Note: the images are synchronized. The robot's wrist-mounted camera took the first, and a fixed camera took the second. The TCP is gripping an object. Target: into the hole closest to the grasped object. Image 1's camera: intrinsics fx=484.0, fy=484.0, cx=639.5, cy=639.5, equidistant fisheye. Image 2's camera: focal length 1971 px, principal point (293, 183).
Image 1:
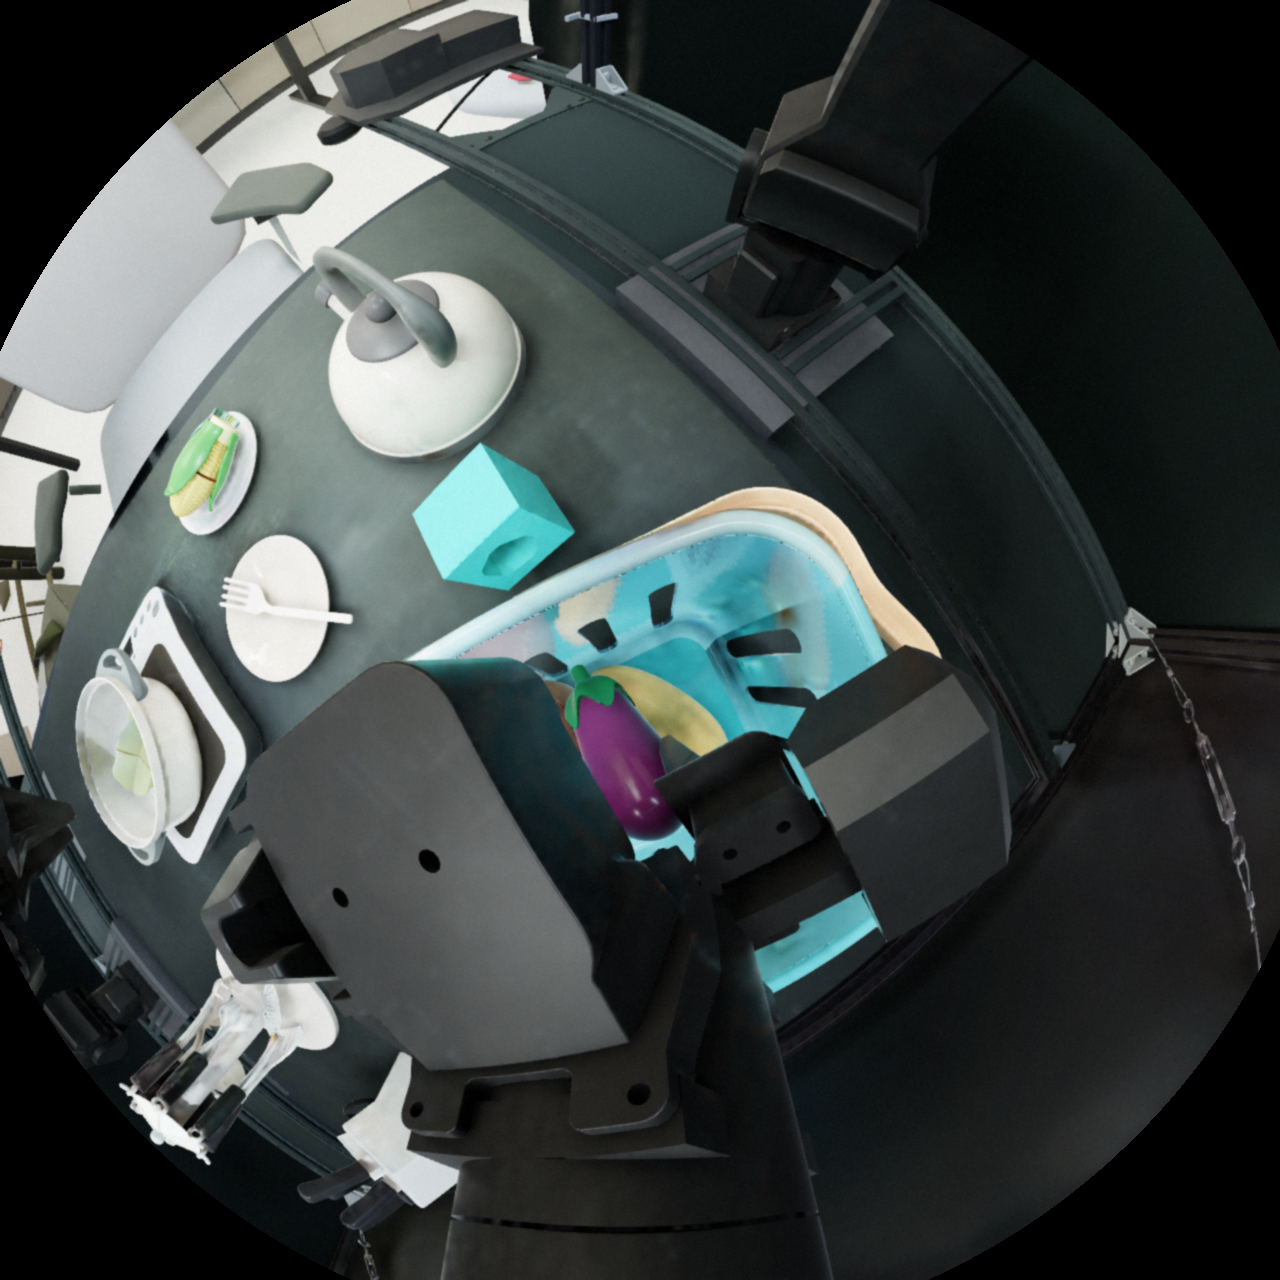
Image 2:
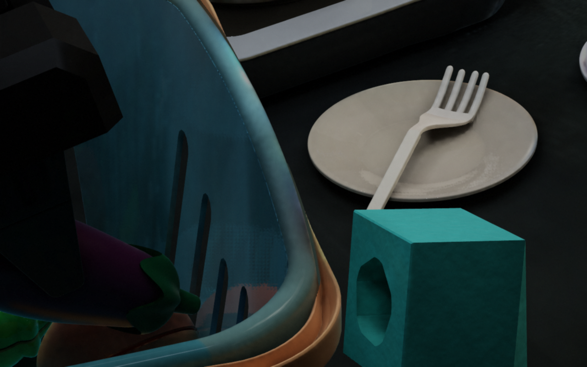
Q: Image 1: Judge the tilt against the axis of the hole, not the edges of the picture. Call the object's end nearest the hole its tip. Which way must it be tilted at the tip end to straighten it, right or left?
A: left
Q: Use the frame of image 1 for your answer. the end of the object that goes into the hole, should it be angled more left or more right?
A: left
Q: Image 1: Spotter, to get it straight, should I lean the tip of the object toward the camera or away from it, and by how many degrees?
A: Toward the camera, 16.8°
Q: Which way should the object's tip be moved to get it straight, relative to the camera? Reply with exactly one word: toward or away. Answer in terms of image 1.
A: toward
